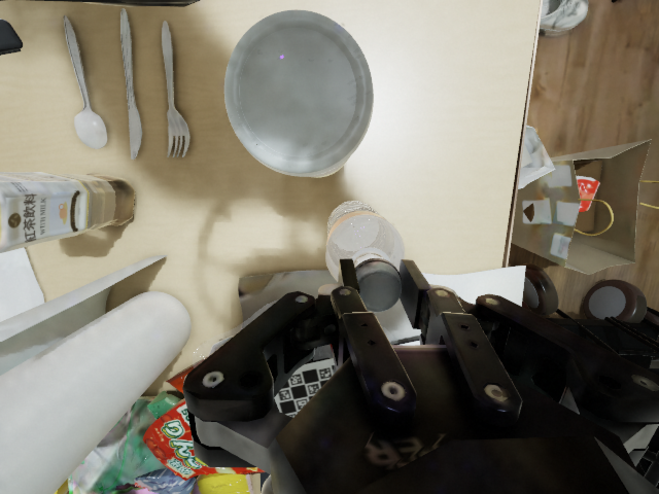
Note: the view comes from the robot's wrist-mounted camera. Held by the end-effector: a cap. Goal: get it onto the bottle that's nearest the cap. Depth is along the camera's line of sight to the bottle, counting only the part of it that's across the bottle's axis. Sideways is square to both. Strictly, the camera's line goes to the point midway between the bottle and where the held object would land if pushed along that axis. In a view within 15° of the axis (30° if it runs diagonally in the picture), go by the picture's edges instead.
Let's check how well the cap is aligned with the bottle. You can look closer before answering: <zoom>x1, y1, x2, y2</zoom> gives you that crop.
<zoom>300, 230, 410, 340</zoom>
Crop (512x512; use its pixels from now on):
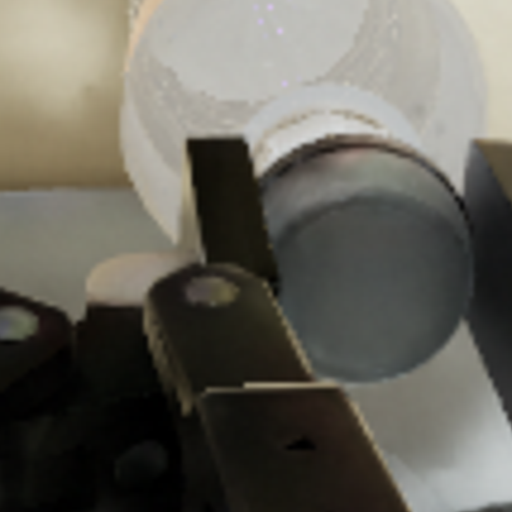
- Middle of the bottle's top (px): [334, 205]
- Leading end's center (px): [349, 247]
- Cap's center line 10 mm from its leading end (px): [363, 284]
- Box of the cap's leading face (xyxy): [230, 133, 468, 354]
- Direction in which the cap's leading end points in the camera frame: [-0.02, -0.32, 0.95]
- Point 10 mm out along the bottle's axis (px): [343, 227]
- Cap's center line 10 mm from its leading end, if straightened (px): [360, 276]
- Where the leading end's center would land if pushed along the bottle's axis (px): [320, 174]
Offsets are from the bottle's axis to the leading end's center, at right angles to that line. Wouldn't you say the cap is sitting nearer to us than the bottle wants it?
Yes
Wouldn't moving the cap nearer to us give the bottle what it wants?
No
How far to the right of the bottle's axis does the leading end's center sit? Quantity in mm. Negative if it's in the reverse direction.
0
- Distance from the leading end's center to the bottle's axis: 5 mm
